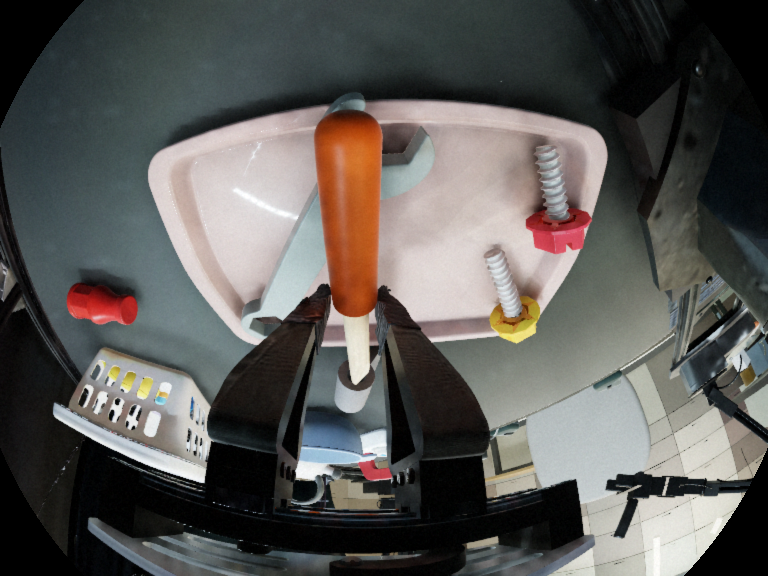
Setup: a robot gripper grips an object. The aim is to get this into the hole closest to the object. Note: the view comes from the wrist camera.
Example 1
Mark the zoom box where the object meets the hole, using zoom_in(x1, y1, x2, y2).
zoom_in(310, 310, 410, 410)
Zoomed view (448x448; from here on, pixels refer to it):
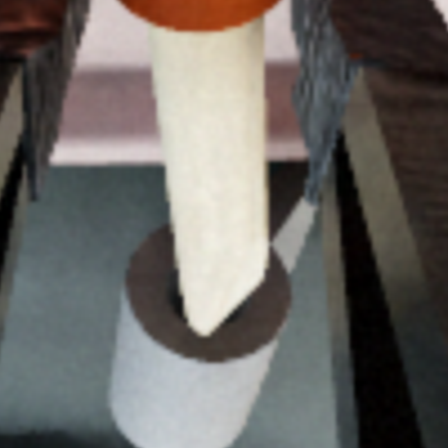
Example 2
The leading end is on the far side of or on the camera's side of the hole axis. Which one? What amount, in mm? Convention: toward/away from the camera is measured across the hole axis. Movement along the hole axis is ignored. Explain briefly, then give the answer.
Leading end at x=226, y=301, hole at x=209, y=287
Gap along the axis ≈ 3.3 mm
Pushed straight in, it lands at x=223, y=310
Its miss has a component of 18.8 px towards the camera
Scale that way ≈ 5.87 px/mm
Offset = 18.8 / 5.87 = 3.2 mm
So: Camera's side, 3.2 mm
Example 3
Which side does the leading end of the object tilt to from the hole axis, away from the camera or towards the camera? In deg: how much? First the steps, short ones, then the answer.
If it were straight, the object would be seen about 27° from end-on
It's seen about 25° from end-on
Its rear end leans 27 - 25 = 2° towards the camera, so its leading end points away from the camera
So: Away, 2 degrees
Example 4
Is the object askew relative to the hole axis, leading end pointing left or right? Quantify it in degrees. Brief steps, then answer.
Leading end at x=226, y=301
50 mm back along its center line: x=211, y=115
If it were straight, that would be at x=282, y=115
The difference has a component of 67.8 px left
At about 8.7 px/mm, that's 67.8 / 8.7 = 7.8 mm
Its rear end leans asin(7.8 / 50) = 9° that way, so its leading end points right
So: Right, 9 degrees
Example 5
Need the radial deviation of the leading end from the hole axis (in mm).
4.4 mm
